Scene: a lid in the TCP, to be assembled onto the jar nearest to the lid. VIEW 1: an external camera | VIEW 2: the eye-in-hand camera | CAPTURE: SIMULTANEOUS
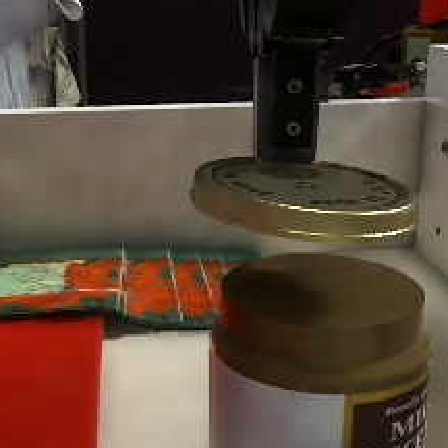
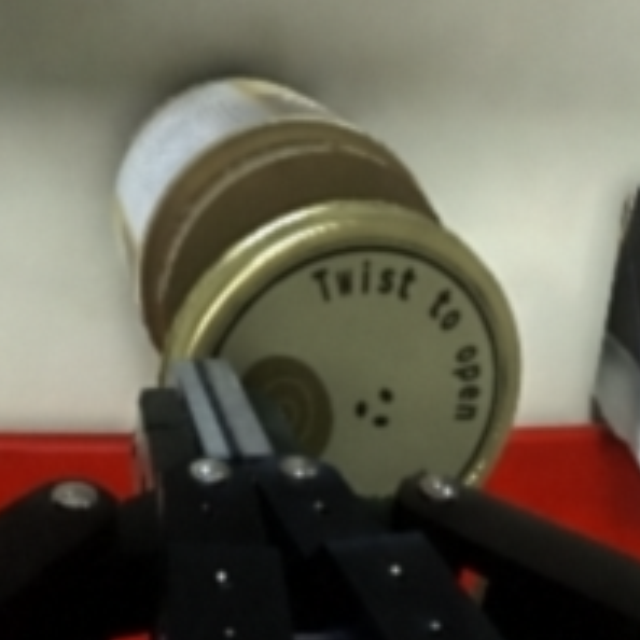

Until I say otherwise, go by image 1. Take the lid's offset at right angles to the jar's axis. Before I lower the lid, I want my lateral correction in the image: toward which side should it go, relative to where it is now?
The right.
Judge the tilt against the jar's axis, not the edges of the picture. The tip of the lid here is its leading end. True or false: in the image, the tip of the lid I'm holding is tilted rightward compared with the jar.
False
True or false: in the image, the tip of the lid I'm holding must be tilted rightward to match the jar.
True
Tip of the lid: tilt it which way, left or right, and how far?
5° to the right
